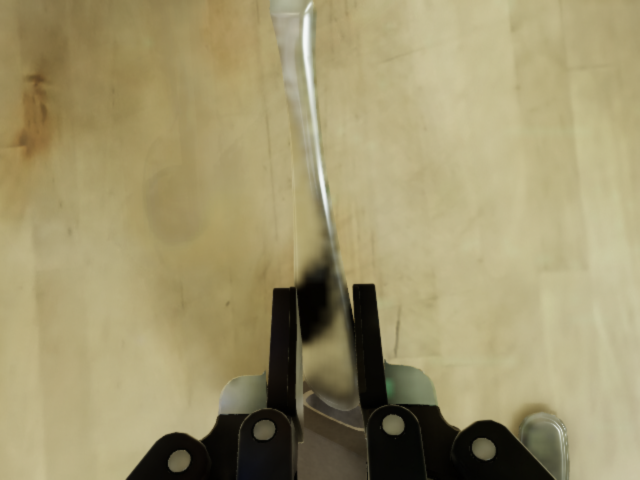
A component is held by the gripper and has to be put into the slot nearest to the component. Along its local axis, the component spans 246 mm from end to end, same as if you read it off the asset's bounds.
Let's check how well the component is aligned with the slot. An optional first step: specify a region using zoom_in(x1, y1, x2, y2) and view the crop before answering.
zoom_in(140, 150, 450, 460)
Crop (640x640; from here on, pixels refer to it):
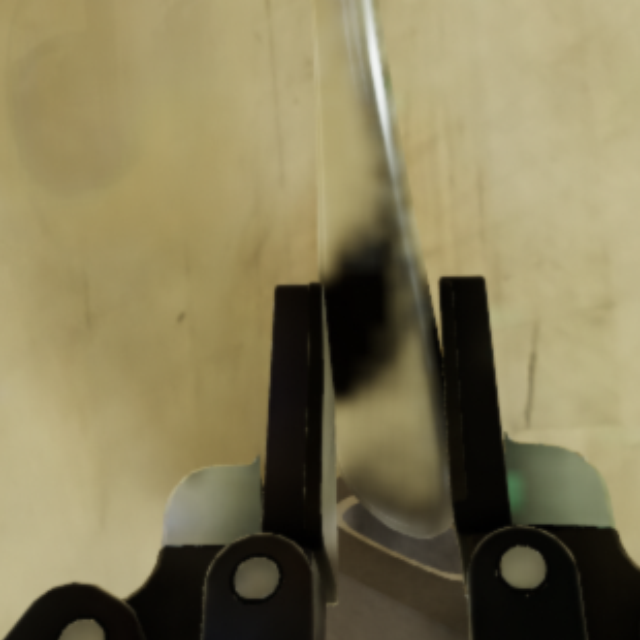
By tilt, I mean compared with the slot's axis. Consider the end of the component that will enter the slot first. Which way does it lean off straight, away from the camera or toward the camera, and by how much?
Away from the camera, 14°
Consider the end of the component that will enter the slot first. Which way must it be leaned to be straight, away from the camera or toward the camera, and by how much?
Toward the camera, 14°
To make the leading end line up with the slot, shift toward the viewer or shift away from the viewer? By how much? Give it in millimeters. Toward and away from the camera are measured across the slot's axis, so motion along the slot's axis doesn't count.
Away, 1.9 mm
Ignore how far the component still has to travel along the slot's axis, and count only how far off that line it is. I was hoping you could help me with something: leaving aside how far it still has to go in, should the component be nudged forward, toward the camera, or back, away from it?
back
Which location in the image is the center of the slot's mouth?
(413, 535)
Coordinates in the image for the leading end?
(398, 520)
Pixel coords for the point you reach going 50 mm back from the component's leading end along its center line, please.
(368, 255)
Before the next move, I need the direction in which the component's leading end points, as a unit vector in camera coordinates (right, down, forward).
[0.09, 0.85, 0.52]
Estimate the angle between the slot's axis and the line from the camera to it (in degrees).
55 degrees
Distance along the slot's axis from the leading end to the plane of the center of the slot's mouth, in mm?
4.3 mm
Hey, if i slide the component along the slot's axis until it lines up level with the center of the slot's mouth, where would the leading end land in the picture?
(400, 544)
